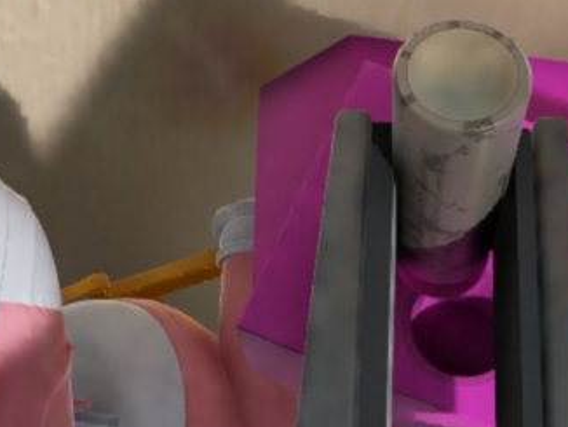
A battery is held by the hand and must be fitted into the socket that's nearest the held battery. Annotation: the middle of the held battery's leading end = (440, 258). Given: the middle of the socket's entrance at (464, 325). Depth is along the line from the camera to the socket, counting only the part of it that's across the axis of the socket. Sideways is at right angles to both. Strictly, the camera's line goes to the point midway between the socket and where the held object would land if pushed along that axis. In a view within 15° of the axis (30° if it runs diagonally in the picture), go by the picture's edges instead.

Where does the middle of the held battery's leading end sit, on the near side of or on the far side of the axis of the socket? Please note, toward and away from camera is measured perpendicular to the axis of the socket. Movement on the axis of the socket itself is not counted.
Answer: far side

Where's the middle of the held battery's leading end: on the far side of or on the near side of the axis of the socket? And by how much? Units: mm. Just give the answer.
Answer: far side, 4 mm

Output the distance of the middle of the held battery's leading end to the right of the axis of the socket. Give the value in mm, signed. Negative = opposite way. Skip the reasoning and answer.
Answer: -7

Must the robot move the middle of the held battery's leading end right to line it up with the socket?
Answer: yes

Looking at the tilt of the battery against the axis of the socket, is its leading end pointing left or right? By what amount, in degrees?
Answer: right, 4 deg
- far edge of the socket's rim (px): (482, 279)
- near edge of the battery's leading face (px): (423, 297)
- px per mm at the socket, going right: 6.2
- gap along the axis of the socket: 12 mm
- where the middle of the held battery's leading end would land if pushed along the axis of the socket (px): (431, 284)
